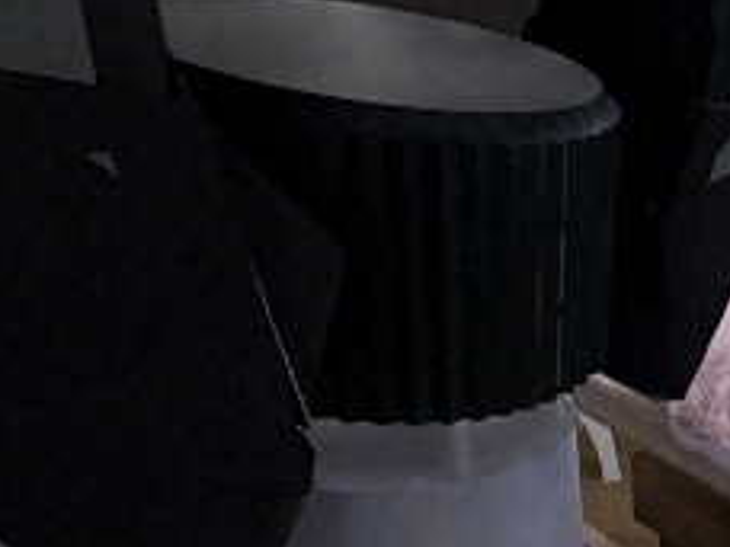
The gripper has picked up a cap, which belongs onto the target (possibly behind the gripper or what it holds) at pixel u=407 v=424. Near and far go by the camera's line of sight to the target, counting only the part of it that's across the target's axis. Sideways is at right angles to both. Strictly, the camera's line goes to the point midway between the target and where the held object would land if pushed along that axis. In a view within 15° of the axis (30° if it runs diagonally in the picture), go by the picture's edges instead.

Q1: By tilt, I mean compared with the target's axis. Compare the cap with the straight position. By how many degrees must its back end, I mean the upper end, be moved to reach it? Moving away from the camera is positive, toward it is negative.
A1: +9°

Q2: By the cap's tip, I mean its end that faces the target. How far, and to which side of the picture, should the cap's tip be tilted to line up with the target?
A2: 5° to the right

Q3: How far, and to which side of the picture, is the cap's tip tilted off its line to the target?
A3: 5° to the left
